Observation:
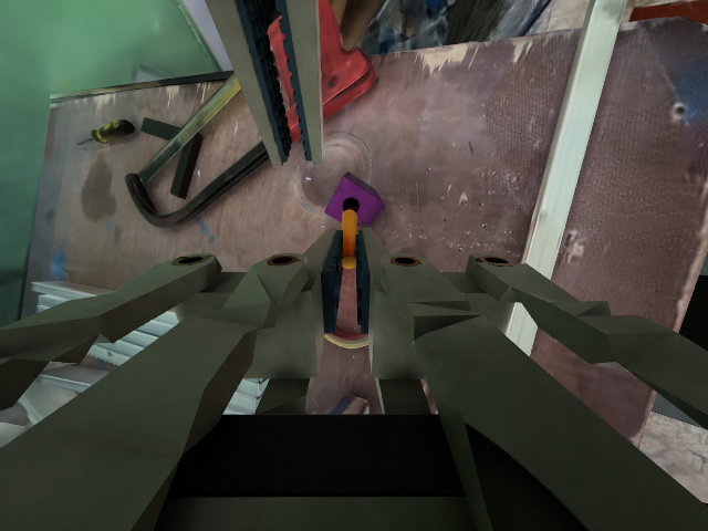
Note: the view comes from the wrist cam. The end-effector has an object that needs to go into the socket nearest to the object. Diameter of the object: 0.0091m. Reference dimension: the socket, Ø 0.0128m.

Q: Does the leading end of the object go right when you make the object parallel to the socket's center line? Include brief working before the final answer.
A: Leading end at (349, 214)
30 mm back along its center line: (349, 244)
If it were straight, that would be at (345, 230)
The difference has a component of 3.7 px right
At about 1.99 px/mm, that's 3.7 / 1.99 = 1.9 mm
Its back end leans asin(1.9 / 30) = 4° that way, so its leading end points left
So: Yes
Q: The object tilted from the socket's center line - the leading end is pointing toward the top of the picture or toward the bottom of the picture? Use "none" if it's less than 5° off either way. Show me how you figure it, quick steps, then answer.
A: Leading end at (349, 214)
30 mm back along its center line: (349, 244)
If it were straight, that would be at (345, 230)
The difference has a component of 14.8 px toward the bottom of the picture
At about 1.88 px/mm, that's 14.8 / 1.88 = 7.9 mm
Its back end leans asin(7.9 / 30) = 15° that way, so its leading end points toward the top of the picture
So: Up
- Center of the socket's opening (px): (350, 206)
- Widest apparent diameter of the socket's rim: 18 px
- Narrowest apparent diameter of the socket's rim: 17 px
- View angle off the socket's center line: 14°
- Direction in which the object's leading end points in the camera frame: [-0.01, -0.70, 0.71]
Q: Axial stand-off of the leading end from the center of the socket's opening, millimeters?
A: Unclear from nearly end-on: probably 15 to 32 mm. A side view would settle it.
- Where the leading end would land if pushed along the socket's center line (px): (352, 203)
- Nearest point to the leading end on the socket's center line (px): (347, 217)
